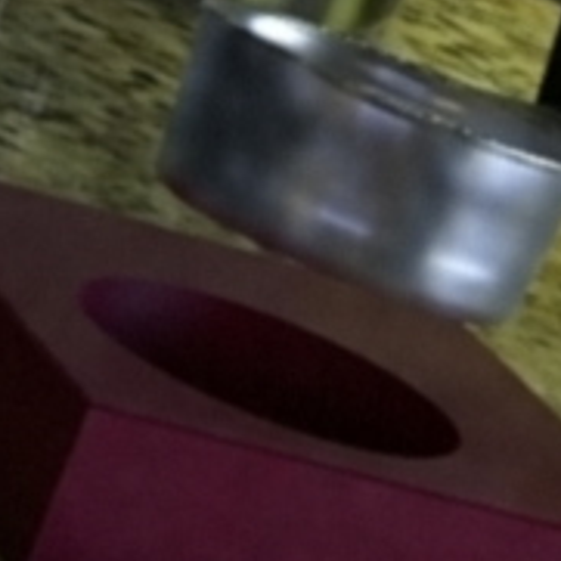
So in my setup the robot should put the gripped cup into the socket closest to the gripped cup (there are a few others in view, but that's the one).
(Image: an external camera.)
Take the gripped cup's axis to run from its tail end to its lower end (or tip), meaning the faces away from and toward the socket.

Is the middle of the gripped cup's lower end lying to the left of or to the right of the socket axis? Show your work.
Lower end at [329, 251], socket at [269, 366]
Gap along the axis ≈ 17.5 mm
Pushed straight in, it lands at [283, 364]
Its miss has a component of 11.8 px to the right
Scale that way ≈ 7.18 px/mm
Offset = 11.8 / 7.18 = 1.6 mm
Answer: Right
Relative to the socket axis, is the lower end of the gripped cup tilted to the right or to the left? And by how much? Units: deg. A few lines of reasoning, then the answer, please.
Lower end at [329, 251]
20 mm back along its center line: [385, 119]
If it were straight, that would be at [382, 120]
The difference has a component of 2.4 px to the right
At about 7.24 px/mm, that's 2.4 / 7.24 = 0.3 mm
Its tail end leans asin(0.3 / 20) = 1° that way, so its lower end points to the left
Answer: Left, 1°
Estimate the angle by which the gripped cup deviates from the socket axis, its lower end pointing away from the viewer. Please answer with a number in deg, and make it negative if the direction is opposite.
-5
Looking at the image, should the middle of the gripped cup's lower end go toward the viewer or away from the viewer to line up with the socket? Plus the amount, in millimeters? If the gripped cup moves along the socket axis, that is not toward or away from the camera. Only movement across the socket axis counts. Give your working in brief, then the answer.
Lower end at [329, 251], socket at [269, 366]
Gap along the axis ≈ 17.5 mm
Pushed straight in, it lands at [283, 364]
Its miss has a component of 6.1 px away from the viewer
Scale that way ≈ 1.72 px/mm
Offset = 6.1 / 1.72 = 3.5 mm
Answer: Toward, 3.5 mm
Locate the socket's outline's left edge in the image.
[78, 287]
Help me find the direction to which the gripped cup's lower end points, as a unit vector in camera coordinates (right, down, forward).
[-0.40, 0.91, 0.15]
